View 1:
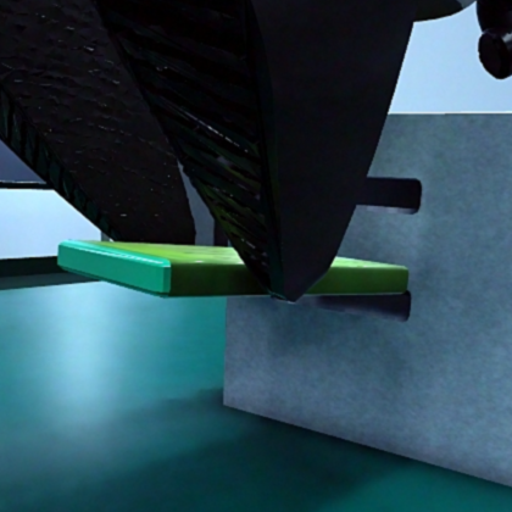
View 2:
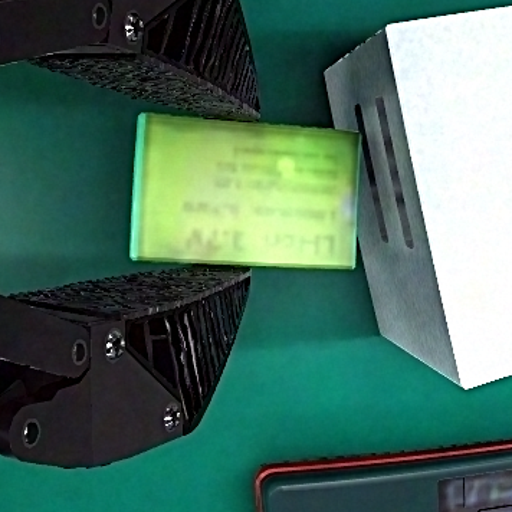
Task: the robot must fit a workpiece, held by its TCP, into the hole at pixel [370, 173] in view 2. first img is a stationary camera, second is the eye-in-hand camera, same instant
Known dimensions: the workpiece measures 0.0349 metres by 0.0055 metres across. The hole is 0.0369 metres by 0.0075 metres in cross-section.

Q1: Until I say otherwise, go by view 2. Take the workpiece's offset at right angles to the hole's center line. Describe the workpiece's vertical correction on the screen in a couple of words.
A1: Move it up
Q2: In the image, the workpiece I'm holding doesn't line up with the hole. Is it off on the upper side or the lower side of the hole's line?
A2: lower
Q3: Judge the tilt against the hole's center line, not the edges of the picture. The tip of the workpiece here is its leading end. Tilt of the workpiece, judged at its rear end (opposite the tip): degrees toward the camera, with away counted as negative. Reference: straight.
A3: 5°
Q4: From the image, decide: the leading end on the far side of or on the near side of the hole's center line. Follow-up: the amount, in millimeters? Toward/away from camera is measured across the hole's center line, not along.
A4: 6.7 mm to the near side
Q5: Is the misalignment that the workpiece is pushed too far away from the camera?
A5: No
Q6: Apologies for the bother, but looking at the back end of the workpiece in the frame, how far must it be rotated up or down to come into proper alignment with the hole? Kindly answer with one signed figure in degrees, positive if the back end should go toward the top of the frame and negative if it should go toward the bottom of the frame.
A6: -15°
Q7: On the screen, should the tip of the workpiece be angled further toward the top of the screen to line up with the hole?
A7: Yes
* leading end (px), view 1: (346, 270)
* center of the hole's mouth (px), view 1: (335, 295)
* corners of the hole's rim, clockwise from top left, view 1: (270, 269), (412, 289), (409, 323), (269, 299)
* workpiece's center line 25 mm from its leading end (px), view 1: (255, 268)
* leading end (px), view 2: (356, 200)
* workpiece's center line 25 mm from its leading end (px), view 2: (259, 194)
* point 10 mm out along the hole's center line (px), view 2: (334, 181)
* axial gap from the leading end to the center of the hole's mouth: 6.8 mm
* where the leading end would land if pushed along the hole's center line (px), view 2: (381, 195)
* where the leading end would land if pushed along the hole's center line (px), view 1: (360, 267)
